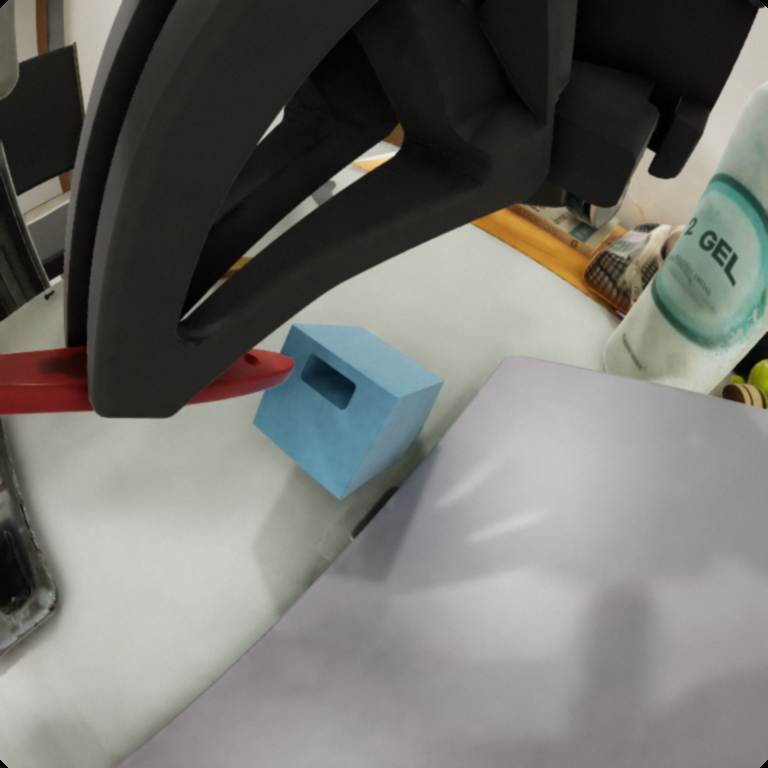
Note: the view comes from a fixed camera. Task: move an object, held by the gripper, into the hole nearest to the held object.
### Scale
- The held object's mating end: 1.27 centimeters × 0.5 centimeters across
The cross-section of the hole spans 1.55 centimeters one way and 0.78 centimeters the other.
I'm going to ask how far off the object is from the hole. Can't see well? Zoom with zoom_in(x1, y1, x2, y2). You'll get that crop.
zoom_in(210, 270, 400, 460)
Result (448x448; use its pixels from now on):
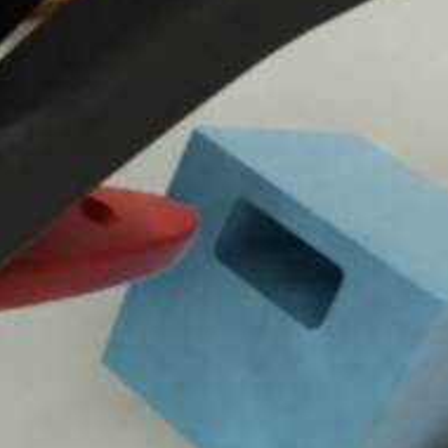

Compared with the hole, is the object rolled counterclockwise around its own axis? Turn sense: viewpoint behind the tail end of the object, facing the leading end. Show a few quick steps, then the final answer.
Across its leading end, its midline runs from (175, 248) to (198, 210)
Matched to the hole, that would run from (177, 250) to (196, 208)
So it's rolled about 7° clockwise
Answer: No

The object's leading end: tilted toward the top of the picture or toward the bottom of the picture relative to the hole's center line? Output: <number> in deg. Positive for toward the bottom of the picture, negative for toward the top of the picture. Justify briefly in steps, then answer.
Leading end at (187, 229)
10 mm back along its center line: (120, 232)
If it were straight, that would be at (119, 237)
The difference has a component of 4.6 px toward the top of the picture
At about 10.73 px/mm, that's 4.6 / 10.73 = 0.4 mm
Its tail end leans asin(0.4 / 10) = 2° that way, so its leading end points toward the bottom of the picture
Answer: 2

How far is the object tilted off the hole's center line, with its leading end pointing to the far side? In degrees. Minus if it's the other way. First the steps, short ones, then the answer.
If it were straight, the object would be seen about 40° from end-on
It's seen about 39° from end-on
Its tail end leans 40 - 39 = 1° to the near side, so its leading end points to the far side
Answer: 1

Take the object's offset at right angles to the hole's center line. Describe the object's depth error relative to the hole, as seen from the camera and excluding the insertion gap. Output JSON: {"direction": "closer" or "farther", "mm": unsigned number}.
{"direction": "farther", "mm": 6.4}

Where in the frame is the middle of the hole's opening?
(276, 263)

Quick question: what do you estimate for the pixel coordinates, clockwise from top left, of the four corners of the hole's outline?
(238, 192), (348, 272), (316, 336), (210, 254)

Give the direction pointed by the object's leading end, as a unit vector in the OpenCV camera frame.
[0.41, -0.06, 0.91]

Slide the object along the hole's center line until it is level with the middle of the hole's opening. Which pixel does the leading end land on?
(221, 225)
